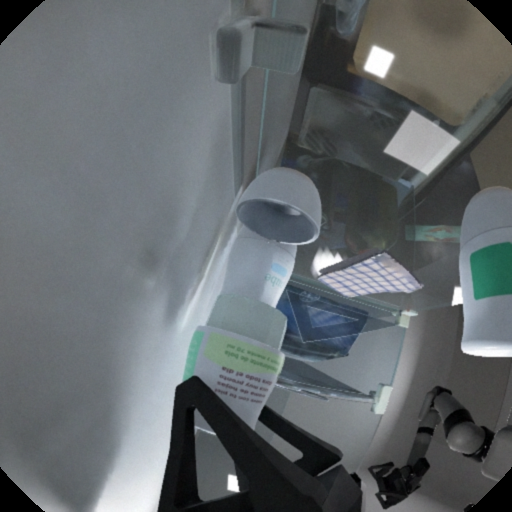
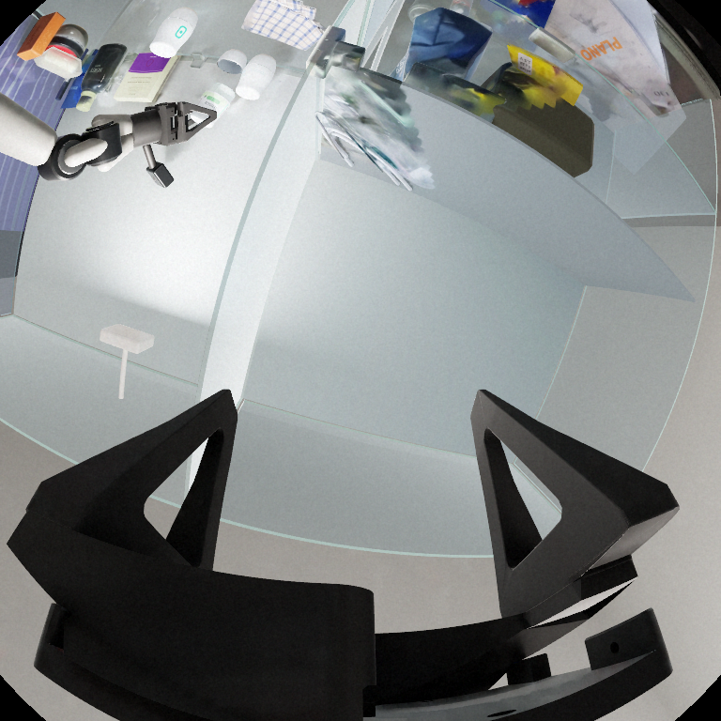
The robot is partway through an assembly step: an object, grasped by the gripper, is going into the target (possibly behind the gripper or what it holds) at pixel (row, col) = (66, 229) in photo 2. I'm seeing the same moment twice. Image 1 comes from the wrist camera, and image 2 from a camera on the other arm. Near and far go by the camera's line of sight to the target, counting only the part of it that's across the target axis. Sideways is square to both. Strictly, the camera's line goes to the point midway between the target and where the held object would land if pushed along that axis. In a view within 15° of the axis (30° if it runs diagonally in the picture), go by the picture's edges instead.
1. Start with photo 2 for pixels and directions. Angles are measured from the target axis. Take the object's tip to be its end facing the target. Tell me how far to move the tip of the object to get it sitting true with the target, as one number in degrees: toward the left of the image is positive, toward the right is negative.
10.6°

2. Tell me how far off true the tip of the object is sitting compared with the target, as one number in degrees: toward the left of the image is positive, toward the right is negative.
-10.6°

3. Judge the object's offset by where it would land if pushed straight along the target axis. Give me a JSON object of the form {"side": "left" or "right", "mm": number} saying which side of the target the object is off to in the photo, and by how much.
{"side": "right", "mm": 13}

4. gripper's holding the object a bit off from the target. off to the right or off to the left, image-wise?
to the right

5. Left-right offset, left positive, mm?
-13 mm

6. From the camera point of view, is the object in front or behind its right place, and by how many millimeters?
In front, 9 mm
